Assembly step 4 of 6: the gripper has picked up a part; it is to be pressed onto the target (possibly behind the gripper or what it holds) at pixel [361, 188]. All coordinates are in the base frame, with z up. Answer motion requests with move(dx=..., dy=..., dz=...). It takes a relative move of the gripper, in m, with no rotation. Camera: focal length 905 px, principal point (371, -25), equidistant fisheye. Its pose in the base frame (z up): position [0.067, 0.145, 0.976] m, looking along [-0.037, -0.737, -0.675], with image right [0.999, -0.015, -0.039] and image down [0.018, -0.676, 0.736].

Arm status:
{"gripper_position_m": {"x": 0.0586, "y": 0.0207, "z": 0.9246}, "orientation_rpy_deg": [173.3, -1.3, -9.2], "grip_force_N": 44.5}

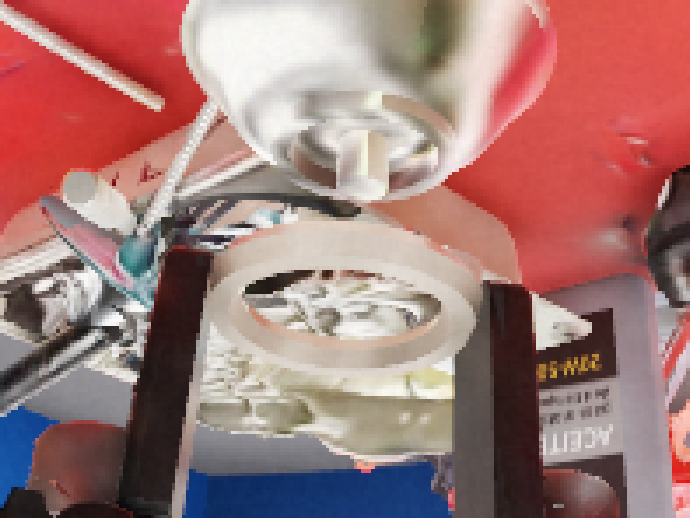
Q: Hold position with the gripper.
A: move(dx=0.0000, dy=0.0000, dz=0.0000)
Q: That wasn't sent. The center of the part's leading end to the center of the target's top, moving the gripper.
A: move(dx=0.0018, dy=-0.0026, dz=-0.0188)
